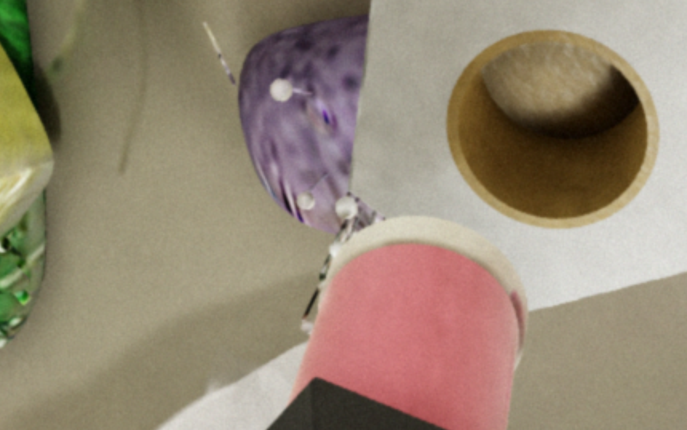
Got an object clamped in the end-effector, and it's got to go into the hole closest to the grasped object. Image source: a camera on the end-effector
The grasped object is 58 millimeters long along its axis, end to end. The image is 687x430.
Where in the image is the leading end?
(427, 302)

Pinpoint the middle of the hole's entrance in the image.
(552, 133)

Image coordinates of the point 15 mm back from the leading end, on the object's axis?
(406, 394)

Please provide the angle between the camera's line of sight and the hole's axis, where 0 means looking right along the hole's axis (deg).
27 degrees

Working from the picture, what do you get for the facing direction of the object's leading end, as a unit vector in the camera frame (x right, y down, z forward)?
[0.07, -0.59, 0.80]

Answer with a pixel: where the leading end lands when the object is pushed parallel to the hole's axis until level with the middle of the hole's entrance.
(467, 149)

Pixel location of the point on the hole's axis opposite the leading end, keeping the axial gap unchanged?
(527, 285)

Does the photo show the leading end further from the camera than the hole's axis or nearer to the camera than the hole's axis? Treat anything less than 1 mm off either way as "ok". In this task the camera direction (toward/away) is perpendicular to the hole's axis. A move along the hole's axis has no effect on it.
further

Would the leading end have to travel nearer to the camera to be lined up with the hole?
yes
